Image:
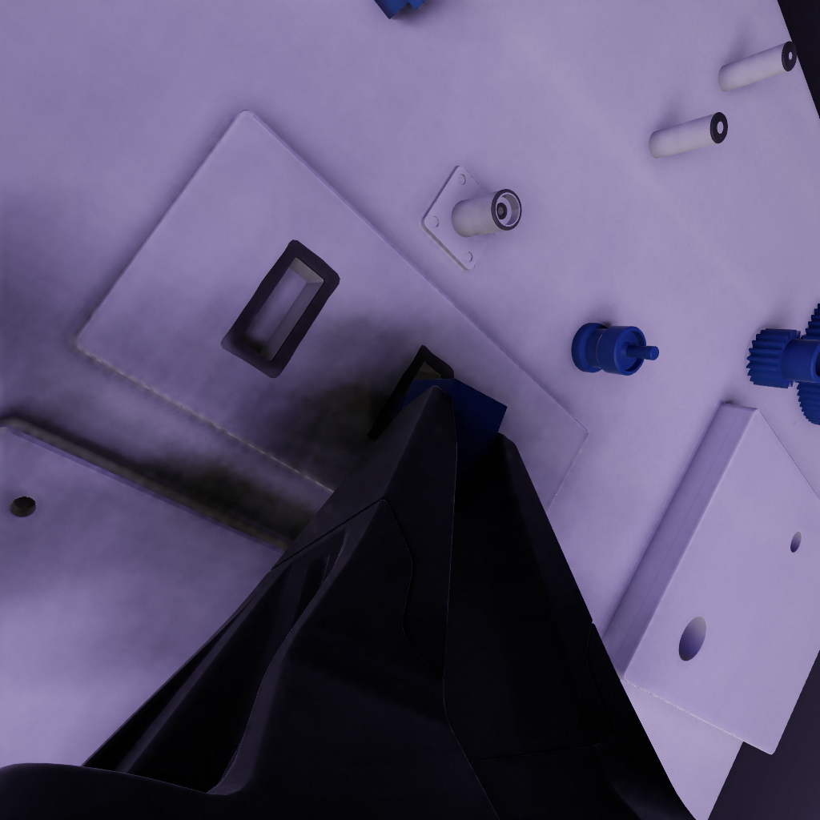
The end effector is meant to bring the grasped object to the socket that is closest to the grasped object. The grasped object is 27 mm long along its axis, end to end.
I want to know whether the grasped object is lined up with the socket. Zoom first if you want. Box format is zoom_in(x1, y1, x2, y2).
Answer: zoom_in(260, 310, 540, 590)
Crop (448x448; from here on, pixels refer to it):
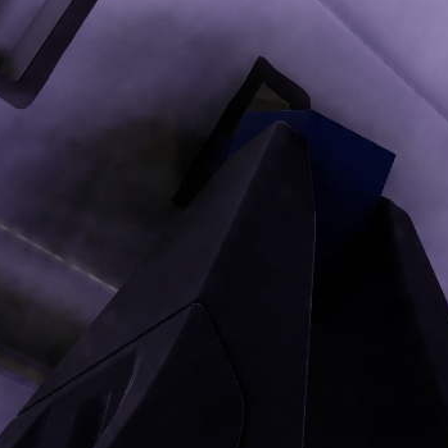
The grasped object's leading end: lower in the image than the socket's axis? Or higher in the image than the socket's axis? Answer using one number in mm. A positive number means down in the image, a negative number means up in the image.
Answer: 7.9
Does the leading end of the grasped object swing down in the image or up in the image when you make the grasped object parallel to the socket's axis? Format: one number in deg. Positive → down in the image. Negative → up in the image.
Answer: -6
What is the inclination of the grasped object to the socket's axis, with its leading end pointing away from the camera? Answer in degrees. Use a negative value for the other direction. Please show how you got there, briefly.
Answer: Leading end at (218, 201)
20 mm back along its center line: (290, 214)
If it were straight, that would be at (304, 237)
The difference has a component of 19.2 px closer to the camera
At about 6.87 px/mm, that's 19.2 / 6.87 = 2.8 mm
Its rear end leans asin(2.8 / 20) = 8° that way, so its leading end points farther from the camera
Final answer: 8
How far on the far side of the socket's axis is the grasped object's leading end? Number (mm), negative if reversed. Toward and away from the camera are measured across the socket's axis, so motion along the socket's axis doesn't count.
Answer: -4.4
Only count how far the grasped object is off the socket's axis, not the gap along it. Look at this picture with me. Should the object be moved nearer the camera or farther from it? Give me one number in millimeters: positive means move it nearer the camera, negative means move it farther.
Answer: -4.4 mm
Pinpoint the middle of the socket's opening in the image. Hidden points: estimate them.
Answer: (253, 153)
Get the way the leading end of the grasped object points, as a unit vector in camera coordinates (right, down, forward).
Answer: [-0.43, -0.03, 0.90]
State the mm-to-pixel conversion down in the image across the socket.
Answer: 7.1
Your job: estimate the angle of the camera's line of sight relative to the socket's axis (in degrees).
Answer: 34°
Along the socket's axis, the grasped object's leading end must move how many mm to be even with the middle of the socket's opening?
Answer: 2.5 mm
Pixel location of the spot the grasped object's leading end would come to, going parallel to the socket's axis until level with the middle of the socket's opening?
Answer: (209, 197)
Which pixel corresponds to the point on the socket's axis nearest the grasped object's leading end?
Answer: (263, 156)
